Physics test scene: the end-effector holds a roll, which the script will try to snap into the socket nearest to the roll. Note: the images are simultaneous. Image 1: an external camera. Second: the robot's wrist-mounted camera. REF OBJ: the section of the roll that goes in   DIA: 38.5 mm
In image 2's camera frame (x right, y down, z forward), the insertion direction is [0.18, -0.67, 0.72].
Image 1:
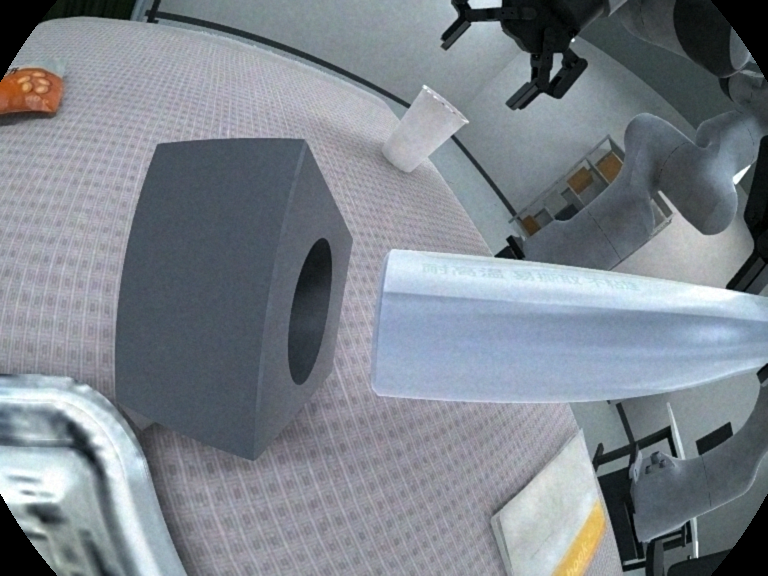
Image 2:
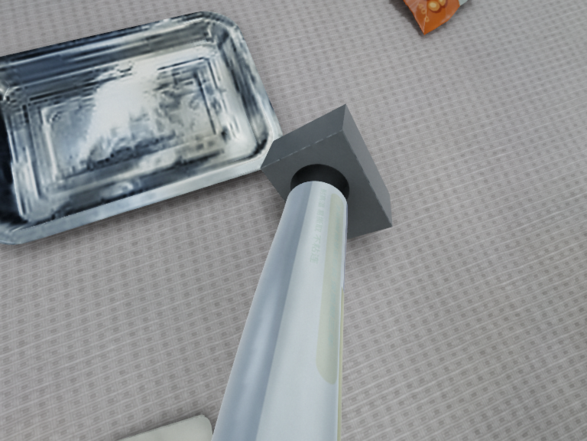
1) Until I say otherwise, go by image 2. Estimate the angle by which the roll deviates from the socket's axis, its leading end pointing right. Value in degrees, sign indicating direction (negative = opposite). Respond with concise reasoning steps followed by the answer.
Leading end at x=316, y=206
50 mm back along its center line: x=307, y=262
If it were straight, that would be at x=304, y=269
The difference has a component of 2.3 px right
At about 2.0 px/mm, that's 2.3 / 2.0 = 1.2 mm
Its rear end leans asin(1.2 / 50) = 1° that way, so its leading end points left
Answer: -1
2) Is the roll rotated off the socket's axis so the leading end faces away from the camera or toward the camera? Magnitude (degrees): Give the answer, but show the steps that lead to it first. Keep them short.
If it were straight, the roll would be seen about 40° from end-on
It's seen about 34° from end-on
Its rear end leans 40 - 34 = 6° toward the camera, so its leading end points away from the camera
Answer: away, 6°
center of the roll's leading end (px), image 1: x=380, y=321
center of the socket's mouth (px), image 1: x=313, y=311
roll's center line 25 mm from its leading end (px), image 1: x=474, y=328
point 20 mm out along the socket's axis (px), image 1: x=387, y=324
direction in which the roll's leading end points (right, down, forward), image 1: [-0.99, -0.07, 0.08]
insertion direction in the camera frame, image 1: [-0.99, -0.16, 0.02]
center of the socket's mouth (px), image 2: x=319, y=189
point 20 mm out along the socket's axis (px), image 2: x=315, y=208
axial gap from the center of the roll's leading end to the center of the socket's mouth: 17.9 mm
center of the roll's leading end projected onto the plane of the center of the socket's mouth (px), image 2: x=319, y=189
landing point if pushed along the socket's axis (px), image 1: x=314, y=310
